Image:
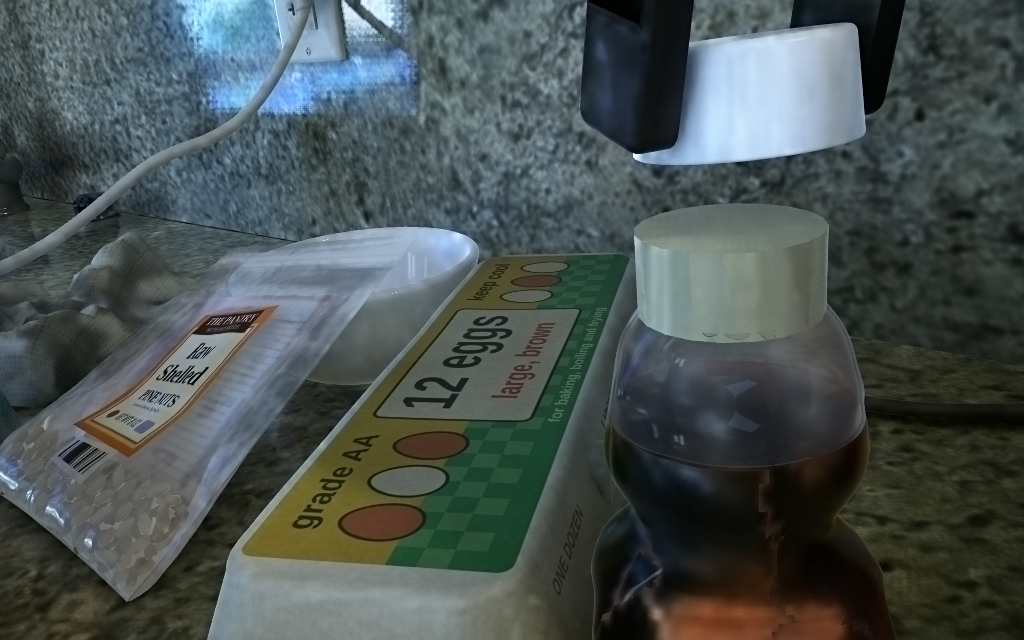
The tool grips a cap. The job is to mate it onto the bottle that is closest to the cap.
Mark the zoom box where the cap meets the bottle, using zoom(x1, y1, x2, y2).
zoom(480, 0, 930, 450)
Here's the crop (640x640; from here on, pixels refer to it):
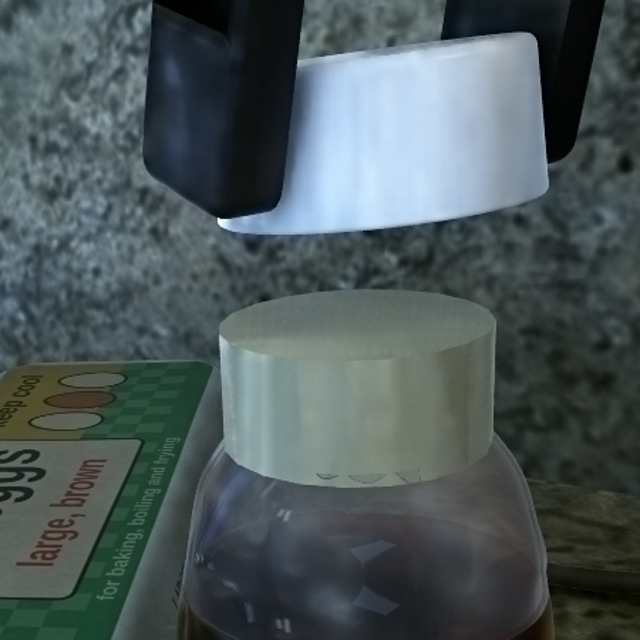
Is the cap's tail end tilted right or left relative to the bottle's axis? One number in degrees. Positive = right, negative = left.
-3
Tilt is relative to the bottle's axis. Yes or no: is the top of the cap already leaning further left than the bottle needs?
yes
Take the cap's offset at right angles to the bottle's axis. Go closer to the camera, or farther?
Closer.
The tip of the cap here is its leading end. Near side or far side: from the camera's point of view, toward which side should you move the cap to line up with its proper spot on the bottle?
Near side
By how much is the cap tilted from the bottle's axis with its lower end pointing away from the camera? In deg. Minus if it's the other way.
-3
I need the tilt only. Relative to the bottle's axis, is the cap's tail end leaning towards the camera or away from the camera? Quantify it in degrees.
away, 3 degrees
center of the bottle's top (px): (352, 321)
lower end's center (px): (378, 206)
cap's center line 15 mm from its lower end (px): (370, 85)
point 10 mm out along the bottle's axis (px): (352, 246)
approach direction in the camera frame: [0.09, 0.93, 0.35]
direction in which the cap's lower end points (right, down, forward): [0.14, 0.95, 0.28]
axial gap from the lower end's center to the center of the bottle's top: 15 mm
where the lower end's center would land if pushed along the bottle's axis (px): (378, 316)
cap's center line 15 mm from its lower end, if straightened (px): (377, 85)
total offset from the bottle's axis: 4 mm
